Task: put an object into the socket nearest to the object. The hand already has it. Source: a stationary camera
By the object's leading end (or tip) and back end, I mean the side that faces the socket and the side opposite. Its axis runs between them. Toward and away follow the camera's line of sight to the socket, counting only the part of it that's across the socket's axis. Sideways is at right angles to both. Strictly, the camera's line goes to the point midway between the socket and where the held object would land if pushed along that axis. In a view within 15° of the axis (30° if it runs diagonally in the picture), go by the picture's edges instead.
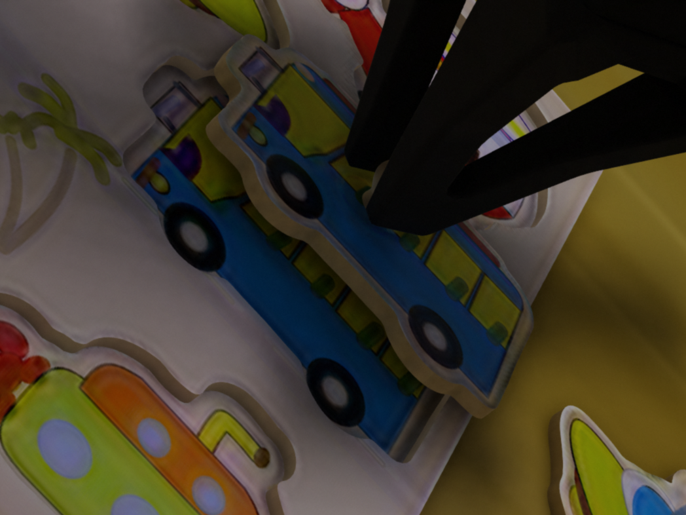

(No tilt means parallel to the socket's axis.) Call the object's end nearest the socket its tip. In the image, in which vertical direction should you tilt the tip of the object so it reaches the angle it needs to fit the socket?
Up
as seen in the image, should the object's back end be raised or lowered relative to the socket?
it should be lowered.
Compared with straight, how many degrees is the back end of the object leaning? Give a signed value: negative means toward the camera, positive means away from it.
+6.5°
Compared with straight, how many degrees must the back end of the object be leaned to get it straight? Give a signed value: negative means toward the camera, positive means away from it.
-6.5°
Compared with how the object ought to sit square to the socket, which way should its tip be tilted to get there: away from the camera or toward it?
Away from the camera
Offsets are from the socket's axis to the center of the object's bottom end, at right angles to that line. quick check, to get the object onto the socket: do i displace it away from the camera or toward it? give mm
toward the camera, 15.4 mm
